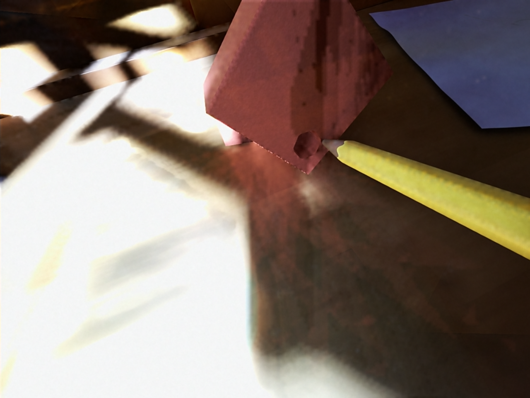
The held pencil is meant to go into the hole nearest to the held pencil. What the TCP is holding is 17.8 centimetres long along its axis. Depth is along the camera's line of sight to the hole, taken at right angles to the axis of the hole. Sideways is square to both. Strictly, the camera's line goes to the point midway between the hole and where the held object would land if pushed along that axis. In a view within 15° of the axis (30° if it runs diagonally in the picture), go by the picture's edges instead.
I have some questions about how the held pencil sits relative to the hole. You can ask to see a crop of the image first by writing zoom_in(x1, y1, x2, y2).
zoom_in(270, 90, 370, 190)
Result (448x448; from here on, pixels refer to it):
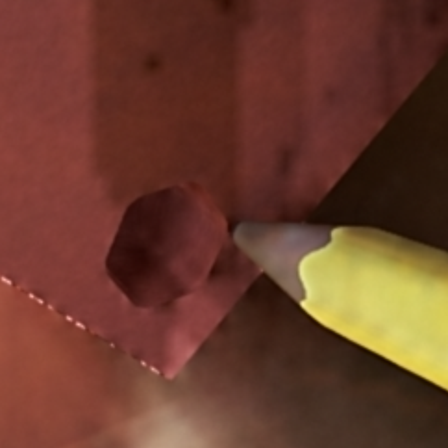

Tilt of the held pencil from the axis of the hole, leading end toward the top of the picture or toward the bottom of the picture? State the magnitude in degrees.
down, 7°

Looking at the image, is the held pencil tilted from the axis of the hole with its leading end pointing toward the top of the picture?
no

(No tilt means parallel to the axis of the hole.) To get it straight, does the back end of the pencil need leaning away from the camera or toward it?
Away from the camera

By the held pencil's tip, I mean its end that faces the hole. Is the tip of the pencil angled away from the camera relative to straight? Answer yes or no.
yes

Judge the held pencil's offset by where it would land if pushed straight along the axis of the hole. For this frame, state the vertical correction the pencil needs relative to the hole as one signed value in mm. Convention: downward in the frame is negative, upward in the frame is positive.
-4.9 mm

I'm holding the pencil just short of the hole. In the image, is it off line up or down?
up

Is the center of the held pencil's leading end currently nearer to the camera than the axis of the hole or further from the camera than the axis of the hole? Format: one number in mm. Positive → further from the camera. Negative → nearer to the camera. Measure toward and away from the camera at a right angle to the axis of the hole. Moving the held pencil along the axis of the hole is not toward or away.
4.1

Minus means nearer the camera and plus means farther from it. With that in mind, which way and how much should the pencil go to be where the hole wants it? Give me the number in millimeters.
-4.1 mm

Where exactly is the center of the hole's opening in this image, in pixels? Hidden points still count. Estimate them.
(166, 247)

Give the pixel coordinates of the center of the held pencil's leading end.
(236, 230)

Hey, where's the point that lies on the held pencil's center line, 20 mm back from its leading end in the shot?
(377, 290)

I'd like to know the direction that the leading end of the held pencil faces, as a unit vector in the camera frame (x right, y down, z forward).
[-0.24, -0.47, 0.85]

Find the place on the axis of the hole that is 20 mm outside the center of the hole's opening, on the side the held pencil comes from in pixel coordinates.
(283, 353)

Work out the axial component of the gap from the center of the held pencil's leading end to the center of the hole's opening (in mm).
1.0 mm

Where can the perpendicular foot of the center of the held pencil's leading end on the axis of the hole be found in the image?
(171, 251)

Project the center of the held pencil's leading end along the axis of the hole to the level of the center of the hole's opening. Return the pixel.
(231, 226)
